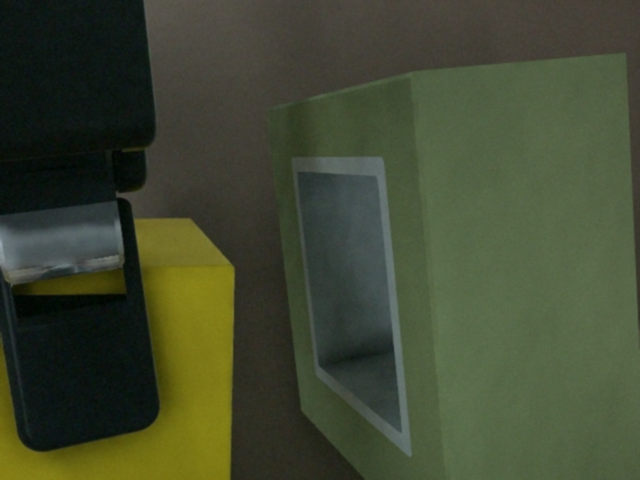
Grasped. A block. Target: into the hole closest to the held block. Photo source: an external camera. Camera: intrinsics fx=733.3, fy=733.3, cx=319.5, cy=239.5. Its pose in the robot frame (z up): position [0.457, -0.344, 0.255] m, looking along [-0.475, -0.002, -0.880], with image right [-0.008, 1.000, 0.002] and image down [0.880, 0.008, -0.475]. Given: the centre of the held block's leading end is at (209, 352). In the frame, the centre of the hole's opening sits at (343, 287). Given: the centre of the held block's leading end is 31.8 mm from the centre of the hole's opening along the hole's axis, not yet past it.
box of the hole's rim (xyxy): [296, 171, 402, 435]
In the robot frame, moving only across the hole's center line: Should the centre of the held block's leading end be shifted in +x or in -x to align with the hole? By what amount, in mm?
7.9 mm -x
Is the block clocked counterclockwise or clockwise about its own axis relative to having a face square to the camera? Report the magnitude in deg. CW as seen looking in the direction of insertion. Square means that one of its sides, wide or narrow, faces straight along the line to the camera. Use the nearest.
20° clockwise
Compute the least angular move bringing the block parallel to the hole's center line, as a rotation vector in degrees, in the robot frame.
[4, 2, 6]
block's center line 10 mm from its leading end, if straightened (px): (160, 362)
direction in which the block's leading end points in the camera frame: [0.95, -0.02, 0.32]
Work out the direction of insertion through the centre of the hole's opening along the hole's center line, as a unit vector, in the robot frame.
[-0.28, 0.94, -0.20]
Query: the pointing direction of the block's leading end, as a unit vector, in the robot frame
[-0.18, 0.95, -0.27]
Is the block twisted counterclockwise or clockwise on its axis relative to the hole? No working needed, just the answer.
clockwise
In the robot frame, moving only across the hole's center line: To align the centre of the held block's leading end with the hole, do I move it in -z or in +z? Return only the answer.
+z
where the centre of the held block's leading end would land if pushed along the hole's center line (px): (351, 324)
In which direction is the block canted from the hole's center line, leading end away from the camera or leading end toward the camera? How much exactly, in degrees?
1° away
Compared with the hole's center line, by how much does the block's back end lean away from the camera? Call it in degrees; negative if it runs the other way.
-1
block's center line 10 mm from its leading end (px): (159, 356)
